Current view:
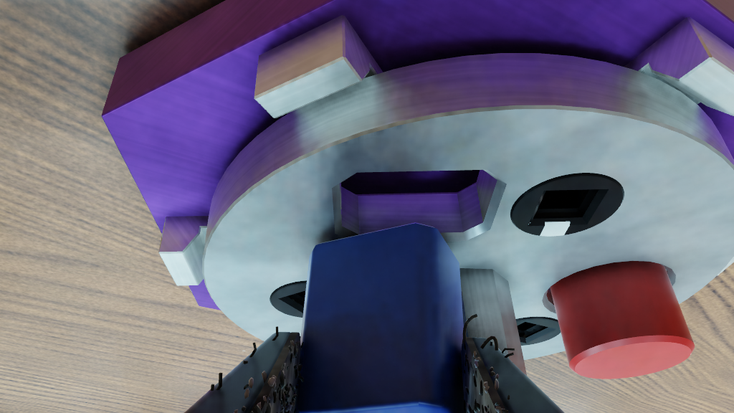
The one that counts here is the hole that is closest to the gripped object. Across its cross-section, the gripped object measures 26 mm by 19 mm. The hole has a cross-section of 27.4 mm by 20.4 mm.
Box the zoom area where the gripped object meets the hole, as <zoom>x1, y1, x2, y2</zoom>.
<zoom>240, 73, 580, 413</zoom>
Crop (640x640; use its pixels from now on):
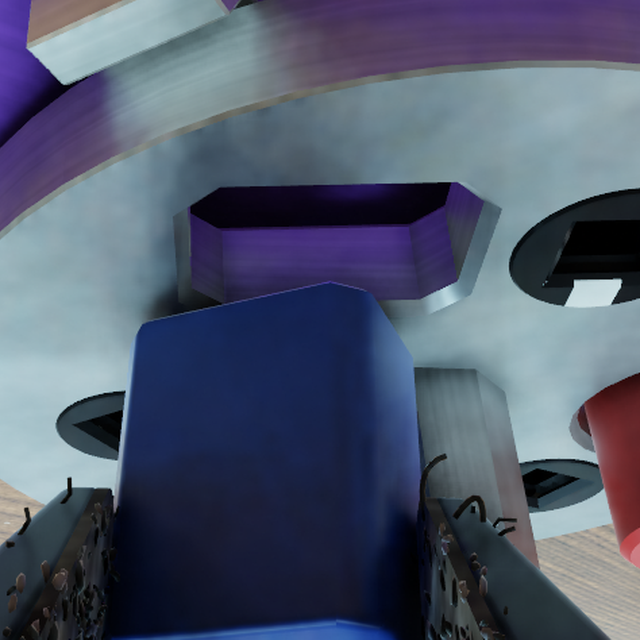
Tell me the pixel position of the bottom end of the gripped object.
(272, 342)
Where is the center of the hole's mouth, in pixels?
(331, 257)
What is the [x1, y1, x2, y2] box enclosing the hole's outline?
[179, 186, 491, 317]
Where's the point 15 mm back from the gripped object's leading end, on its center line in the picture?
(269, 478)
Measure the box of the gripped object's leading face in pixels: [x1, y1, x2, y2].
[117, 268, 420, 402]
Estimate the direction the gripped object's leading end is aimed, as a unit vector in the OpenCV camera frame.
[0.04, -0.82, 0.58]
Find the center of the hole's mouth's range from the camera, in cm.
10.1 cm
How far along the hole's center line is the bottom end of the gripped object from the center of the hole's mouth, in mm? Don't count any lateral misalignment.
2.5 mm
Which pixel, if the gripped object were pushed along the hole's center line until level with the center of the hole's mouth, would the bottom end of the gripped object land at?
(270, 321)
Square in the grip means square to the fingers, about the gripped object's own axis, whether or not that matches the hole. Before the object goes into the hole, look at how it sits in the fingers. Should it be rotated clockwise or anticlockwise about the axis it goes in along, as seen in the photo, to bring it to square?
It should be rotated clockwise.
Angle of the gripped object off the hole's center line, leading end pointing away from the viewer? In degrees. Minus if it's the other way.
1
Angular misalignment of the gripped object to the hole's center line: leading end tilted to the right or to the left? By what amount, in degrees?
4° right
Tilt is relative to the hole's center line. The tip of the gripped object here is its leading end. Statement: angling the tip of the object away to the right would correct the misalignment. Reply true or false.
false
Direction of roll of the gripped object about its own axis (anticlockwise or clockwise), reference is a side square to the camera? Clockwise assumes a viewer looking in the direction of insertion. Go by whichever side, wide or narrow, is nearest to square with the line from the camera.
Anticlockwise
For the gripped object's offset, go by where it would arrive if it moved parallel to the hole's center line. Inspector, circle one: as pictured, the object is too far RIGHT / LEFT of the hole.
Left
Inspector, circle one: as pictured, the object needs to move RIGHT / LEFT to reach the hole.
Right
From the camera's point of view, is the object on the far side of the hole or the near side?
The far side
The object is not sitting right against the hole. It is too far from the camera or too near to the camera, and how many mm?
Too far from the camera, by 11.0 mm.
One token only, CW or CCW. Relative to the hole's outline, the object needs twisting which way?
CW
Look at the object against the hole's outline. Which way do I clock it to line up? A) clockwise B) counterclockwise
A
